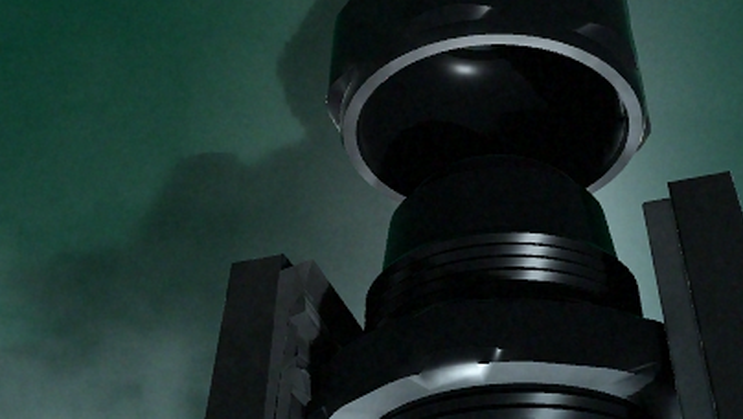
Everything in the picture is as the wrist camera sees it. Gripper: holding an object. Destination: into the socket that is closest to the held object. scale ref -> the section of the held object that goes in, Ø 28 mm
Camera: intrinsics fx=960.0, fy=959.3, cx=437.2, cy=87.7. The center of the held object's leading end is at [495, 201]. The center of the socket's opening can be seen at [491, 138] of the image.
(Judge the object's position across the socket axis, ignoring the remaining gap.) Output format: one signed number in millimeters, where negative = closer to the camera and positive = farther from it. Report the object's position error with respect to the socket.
8.5

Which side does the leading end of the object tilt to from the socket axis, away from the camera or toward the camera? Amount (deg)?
0 deg
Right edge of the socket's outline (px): [625, 131]
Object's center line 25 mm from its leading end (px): [506, 386]
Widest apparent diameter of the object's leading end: 174 px
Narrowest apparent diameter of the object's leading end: 99 px
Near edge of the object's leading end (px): [492, 148]
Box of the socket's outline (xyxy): [359, 46, 624, 212]
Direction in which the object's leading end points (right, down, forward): [-0.01, -0.75, 0.66]
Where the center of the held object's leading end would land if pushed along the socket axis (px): [493, 177]
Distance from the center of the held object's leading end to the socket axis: 8.5 mm
